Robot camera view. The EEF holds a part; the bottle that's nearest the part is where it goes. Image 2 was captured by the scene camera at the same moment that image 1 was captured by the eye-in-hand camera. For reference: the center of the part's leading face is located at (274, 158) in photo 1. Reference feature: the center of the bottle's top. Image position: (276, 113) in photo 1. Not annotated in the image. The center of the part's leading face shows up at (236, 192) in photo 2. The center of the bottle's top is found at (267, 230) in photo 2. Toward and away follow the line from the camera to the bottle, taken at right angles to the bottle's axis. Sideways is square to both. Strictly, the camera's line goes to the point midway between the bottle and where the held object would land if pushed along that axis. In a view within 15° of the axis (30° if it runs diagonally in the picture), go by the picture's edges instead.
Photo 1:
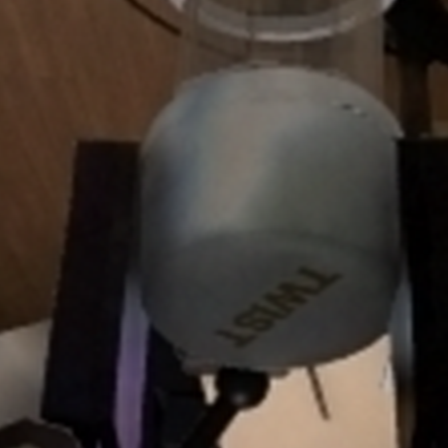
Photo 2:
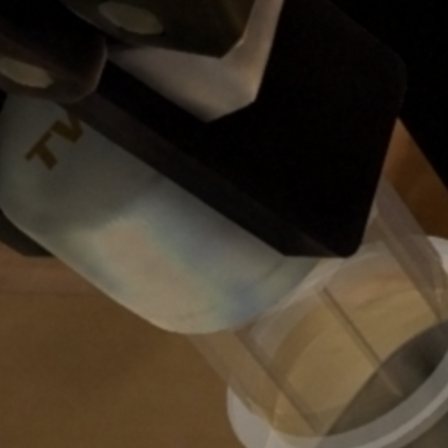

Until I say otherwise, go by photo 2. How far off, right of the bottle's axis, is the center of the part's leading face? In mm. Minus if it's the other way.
-0.1
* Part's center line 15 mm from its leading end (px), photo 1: (272, 259)
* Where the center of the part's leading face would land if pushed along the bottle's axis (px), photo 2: (267, 231)
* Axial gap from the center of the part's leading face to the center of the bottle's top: 6.3 mm
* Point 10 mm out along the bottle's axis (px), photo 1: (273, 187)
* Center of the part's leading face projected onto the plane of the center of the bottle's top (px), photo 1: (276, 112)

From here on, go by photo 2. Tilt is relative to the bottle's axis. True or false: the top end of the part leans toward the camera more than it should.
True

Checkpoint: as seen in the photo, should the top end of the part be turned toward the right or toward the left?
right
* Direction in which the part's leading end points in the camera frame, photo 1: [0.01, -0.64, 0.77]
